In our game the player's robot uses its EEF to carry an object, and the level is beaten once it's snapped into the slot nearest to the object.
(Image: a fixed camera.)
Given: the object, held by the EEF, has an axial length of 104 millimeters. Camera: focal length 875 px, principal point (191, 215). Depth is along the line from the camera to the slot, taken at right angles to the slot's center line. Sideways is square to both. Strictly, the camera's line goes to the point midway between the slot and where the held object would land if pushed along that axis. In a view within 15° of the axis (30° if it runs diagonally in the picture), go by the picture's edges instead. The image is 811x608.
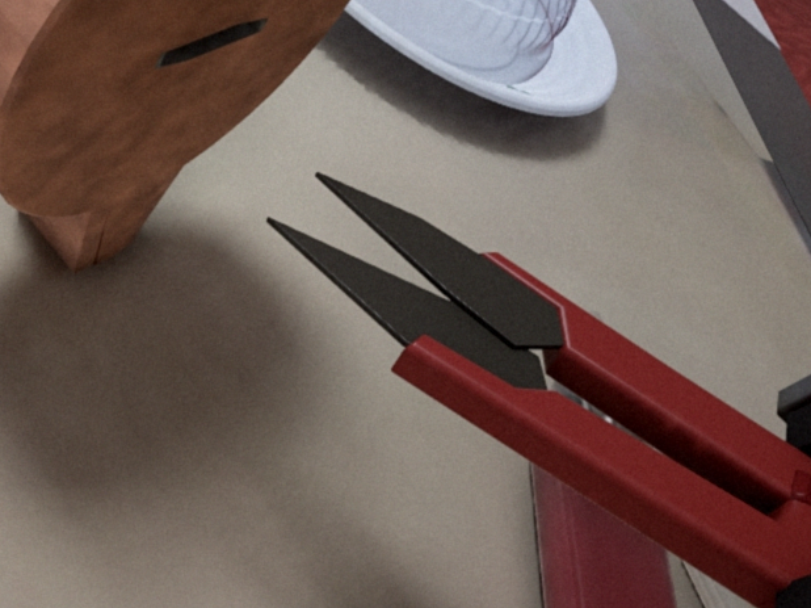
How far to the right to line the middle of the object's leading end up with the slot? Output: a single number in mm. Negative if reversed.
6.2
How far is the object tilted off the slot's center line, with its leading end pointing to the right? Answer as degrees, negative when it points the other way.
-14
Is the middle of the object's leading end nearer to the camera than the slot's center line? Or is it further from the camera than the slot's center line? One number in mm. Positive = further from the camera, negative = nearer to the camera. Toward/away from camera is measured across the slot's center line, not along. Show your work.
Leading end at (292, 195), slot at (214, 41)
Gap along the axis ≈ 22.1 mm
Pushed straight in, it lands at (181, 75)
Its miss has a component of 1.5 px further from the camera
Scale that way ≈ 2.93 px/mm
Offset = 1.5 / 2.93 = 0.5 mm
=> 0.5
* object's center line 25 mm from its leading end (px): (466, 309)
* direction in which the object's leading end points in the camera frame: [-0.79, -0.54, 0.30]
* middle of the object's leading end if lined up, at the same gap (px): (328, 160)
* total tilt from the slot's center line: 14°
